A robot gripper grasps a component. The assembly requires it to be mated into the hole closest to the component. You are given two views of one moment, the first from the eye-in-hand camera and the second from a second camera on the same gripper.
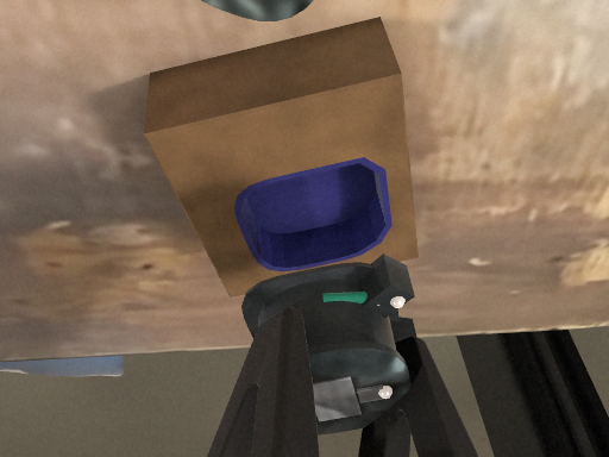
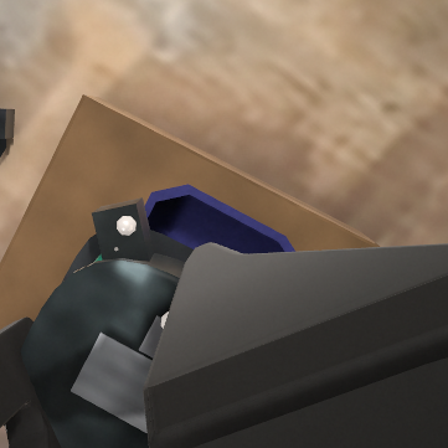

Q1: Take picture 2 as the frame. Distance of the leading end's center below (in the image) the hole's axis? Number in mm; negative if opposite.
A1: -3.9
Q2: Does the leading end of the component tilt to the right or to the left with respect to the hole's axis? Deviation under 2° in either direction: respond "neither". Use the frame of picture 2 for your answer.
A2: right
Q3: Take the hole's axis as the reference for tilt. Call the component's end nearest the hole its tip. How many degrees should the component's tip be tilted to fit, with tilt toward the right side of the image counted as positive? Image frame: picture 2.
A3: -3°
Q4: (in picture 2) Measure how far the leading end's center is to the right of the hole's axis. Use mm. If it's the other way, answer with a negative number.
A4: -7.2
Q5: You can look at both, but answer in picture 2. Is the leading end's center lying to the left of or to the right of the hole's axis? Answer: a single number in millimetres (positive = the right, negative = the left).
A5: -7.2
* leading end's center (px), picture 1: (330, 314)
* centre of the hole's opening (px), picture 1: (316, 221)
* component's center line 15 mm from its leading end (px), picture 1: (338, 371)
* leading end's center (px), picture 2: (159, 335)
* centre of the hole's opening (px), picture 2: (201, 303)
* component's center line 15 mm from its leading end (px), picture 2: (149, 365)
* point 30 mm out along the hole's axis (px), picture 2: (202, 347)
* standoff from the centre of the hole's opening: 36.6 mm
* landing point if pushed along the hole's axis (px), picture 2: (168, 284)
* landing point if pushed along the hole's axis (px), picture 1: (311, 202)
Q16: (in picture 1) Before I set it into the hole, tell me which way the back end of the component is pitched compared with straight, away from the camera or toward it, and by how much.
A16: Toward the camera by 2°
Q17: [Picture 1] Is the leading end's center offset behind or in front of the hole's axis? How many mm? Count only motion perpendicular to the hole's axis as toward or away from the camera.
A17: 8.1 mm in front
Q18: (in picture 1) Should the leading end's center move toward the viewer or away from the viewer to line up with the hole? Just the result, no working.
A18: away
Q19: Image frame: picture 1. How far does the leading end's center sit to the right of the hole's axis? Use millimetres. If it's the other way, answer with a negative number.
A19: -0.4
